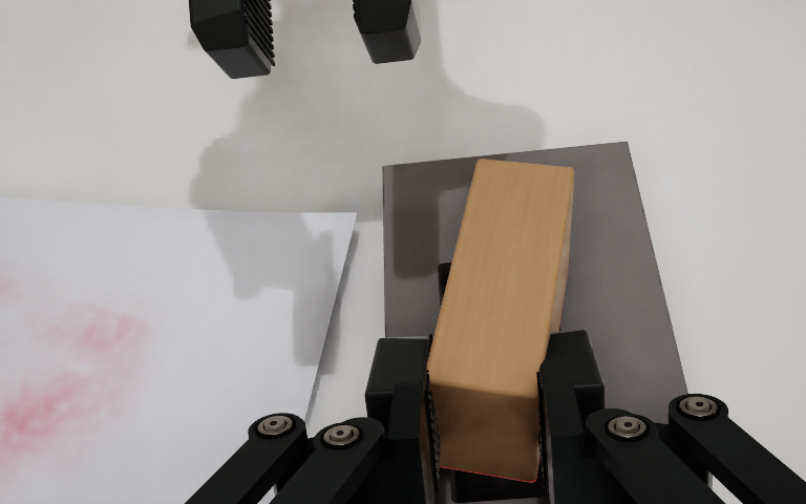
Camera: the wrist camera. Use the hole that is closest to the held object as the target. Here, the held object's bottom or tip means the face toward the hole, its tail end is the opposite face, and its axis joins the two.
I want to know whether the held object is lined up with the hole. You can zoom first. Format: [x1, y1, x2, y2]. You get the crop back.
[280, 104, 680, 504]
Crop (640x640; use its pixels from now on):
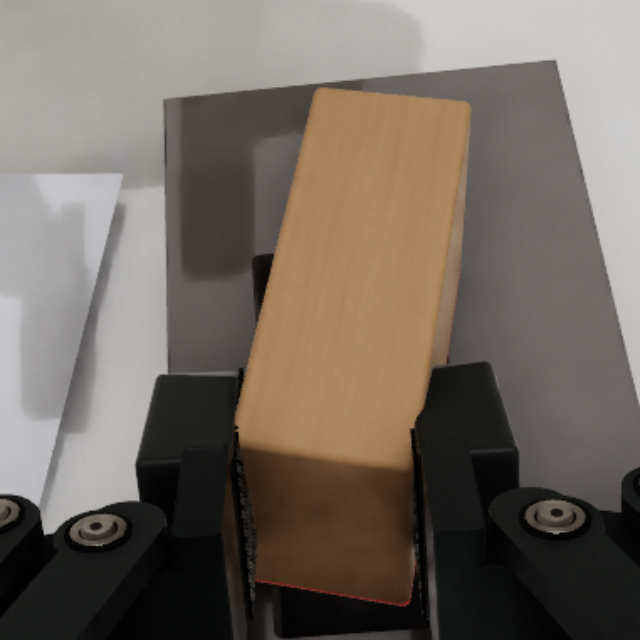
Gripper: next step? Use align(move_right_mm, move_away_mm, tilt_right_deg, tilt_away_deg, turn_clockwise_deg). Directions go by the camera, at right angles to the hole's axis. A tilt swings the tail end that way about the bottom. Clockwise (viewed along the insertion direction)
align(-0.4, -0.4, -1, 0, -14)
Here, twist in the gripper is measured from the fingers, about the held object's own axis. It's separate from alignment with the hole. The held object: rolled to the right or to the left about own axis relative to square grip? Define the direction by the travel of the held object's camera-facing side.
Left
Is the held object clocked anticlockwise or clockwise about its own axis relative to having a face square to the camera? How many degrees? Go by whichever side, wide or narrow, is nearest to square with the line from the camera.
10 degrees clockwise
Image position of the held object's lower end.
(362, 413)
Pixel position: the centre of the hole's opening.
(359, 421)
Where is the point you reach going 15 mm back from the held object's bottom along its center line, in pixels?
(360, 339)
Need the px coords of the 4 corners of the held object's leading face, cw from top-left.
(323, 248), (461, 265), (409, 610), (249, 582)
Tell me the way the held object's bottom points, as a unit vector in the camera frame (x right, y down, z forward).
[0.10, 0.61, 0.79]
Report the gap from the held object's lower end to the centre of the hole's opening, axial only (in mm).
1.2
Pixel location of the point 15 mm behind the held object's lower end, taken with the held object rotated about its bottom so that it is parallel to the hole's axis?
(358, 340)
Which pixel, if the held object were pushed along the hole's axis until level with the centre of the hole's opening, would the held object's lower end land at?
(362, 419)
